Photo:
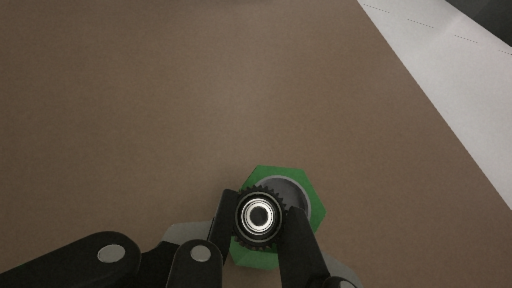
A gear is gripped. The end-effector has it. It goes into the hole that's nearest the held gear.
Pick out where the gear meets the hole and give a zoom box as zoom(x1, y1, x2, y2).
zoom(130, 78, 340, 288)
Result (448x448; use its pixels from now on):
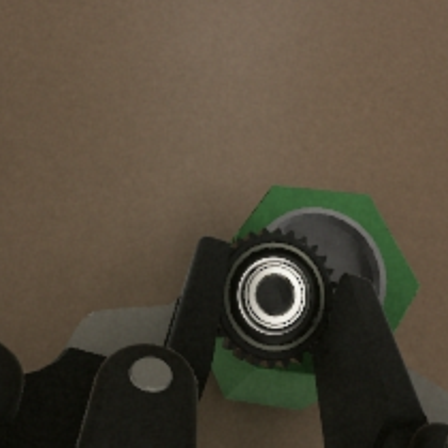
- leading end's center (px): (264, 297)
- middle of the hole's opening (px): (316, 275)
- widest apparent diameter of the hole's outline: 133 px
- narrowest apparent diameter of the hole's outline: 125 px
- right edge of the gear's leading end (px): (323, 297)
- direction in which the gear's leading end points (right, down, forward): [-0.20, 0.35, 0.92]
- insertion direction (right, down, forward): [-0.03, 0.41, 0.91]
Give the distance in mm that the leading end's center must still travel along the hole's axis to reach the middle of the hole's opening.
Can't tell exactly when looking along the axis: about 0 to 5 mm. A look from the side would help.
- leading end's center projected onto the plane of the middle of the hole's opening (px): (264, 298)
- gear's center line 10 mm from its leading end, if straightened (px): (265, 292)
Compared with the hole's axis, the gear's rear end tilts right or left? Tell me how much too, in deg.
right, 10°
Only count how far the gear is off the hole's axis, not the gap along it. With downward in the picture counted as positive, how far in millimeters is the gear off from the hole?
+5.4 mm
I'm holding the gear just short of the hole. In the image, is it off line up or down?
down
